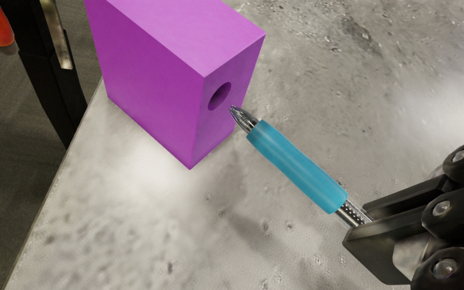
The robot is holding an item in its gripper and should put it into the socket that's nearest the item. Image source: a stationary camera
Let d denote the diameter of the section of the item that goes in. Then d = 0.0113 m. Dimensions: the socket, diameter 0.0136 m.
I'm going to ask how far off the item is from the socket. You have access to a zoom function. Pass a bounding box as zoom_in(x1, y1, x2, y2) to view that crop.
zoom_in(200, 50, 340, 190)
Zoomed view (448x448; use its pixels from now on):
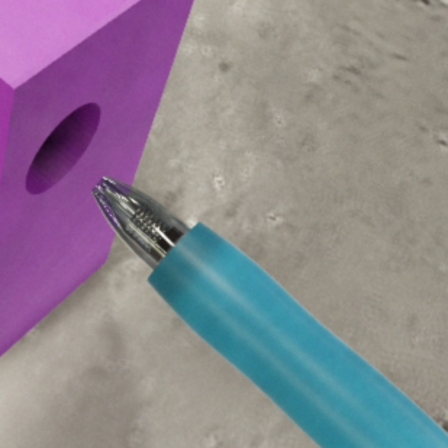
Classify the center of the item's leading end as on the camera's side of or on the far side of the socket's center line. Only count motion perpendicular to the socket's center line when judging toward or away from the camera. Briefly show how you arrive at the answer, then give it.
Leading end at (98, 184), socket at (63, 149)
Gap along the axis ≈ 5.8 mm
Pushed straight in, it lands at (63, 156)
Its miss has a component of 4.1 px away from the camera
Scale that way ≈ 2.8 px/mm
Offset = 4.1 / 2.8 = 1.5 mm
=> Far side
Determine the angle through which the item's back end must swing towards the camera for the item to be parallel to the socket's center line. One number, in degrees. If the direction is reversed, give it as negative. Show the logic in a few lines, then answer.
If it were straight, the item would be seen about 73° from end-on
It's seen about 80° from end-on
Its back end leans 80 - 73 = 7° away from the camera, so its leading end points towards the camera
=> 7
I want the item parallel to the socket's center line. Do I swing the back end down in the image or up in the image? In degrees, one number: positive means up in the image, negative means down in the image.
3
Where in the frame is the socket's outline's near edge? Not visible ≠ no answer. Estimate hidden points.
(47, 136)
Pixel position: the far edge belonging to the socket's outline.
(77, 161)
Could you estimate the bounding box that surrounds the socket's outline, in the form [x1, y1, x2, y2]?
[25, 102, 100, 194]
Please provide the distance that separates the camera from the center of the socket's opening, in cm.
12.0 cm
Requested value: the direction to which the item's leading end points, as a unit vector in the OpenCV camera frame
[-0.74, -0.67, 0.10]
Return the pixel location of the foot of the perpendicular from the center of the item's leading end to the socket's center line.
(99, 177)
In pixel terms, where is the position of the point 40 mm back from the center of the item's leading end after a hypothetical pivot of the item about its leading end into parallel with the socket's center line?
(365, 396)
